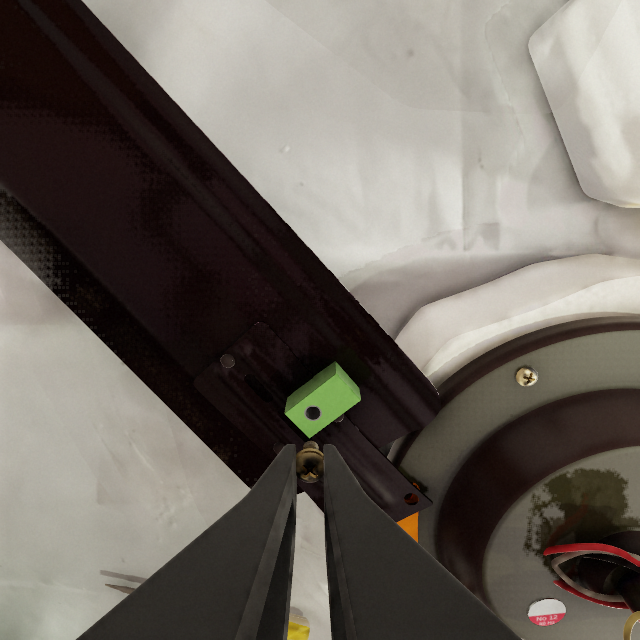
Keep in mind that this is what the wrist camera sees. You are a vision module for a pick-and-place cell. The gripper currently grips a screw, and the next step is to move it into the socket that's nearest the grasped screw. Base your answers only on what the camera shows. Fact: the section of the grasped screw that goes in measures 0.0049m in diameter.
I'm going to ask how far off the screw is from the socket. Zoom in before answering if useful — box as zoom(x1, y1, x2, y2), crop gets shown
zoom(250, 370, 360, 480)
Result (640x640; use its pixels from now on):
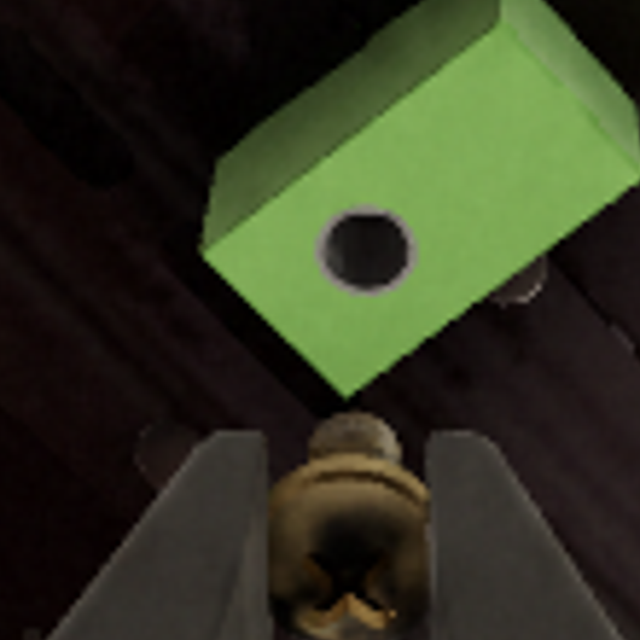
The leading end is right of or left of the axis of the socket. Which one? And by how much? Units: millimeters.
0.0 mm
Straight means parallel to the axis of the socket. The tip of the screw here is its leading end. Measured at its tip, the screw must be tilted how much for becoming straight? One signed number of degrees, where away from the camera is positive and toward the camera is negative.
-4.5°
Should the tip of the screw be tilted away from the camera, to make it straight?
No
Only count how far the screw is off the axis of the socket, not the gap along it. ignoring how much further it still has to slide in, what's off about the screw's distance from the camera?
it's too close
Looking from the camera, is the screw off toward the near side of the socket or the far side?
Near side
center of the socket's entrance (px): (366, 251)
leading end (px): (354, 447)
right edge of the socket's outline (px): (410, 253)
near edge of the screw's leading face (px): (356, 406)
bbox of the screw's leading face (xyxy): [309, 407, 398, 487]
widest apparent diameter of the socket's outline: 88 px
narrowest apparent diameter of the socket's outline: 76 px
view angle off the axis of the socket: 31.3°
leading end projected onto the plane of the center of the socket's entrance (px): (368, 228)
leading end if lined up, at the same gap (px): (352, 473)
